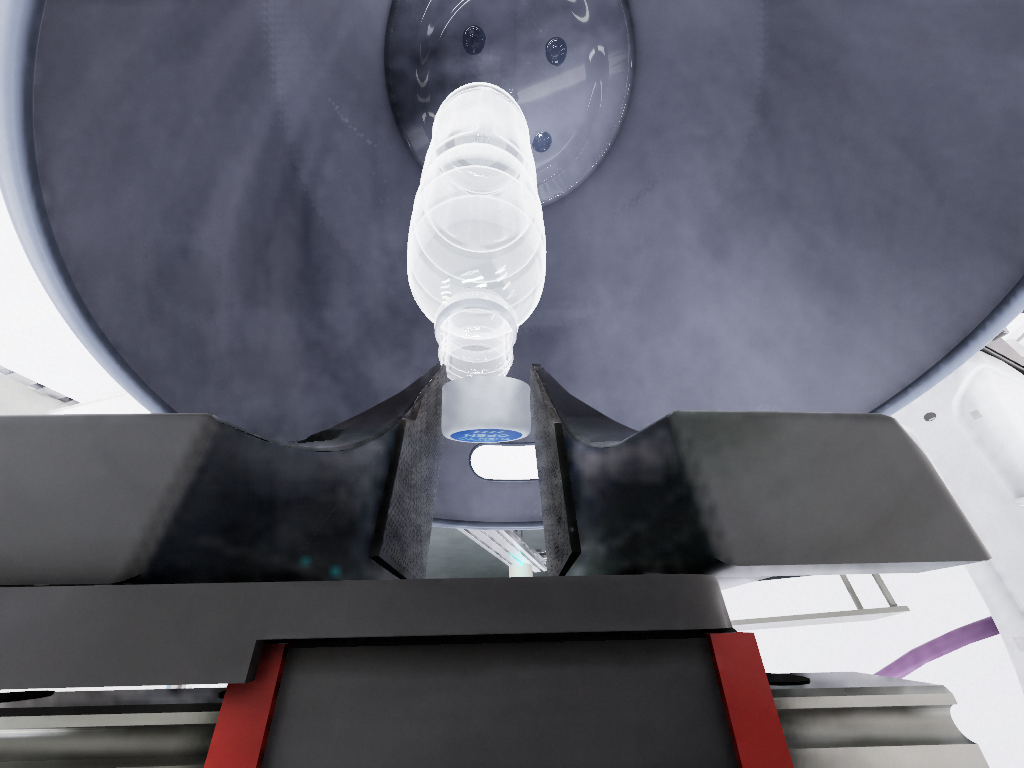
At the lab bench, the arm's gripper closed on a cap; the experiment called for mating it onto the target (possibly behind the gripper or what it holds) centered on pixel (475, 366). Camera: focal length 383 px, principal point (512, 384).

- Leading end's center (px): (486, 389)
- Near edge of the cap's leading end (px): (487, 375)
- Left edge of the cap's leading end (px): (441, 390)
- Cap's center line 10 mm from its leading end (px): (486, 417)
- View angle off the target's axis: 49°
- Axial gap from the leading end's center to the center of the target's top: 7.7 mm
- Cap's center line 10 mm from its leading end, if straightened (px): (486, 413)
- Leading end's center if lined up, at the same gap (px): (475, 383)
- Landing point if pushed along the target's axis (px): (486, 373)
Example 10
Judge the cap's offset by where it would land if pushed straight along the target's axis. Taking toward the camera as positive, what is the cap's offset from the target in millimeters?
-3.5 mm
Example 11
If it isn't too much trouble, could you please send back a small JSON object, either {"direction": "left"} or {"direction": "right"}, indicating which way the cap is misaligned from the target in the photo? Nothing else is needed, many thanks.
{"direction": "right"}
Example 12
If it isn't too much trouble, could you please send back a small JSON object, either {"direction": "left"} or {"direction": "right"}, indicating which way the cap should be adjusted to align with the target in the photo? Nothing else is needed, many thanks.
{"direction": "left"}
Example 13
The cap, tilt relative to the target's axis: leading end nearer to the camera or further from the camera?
Nearer
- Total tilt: 20°
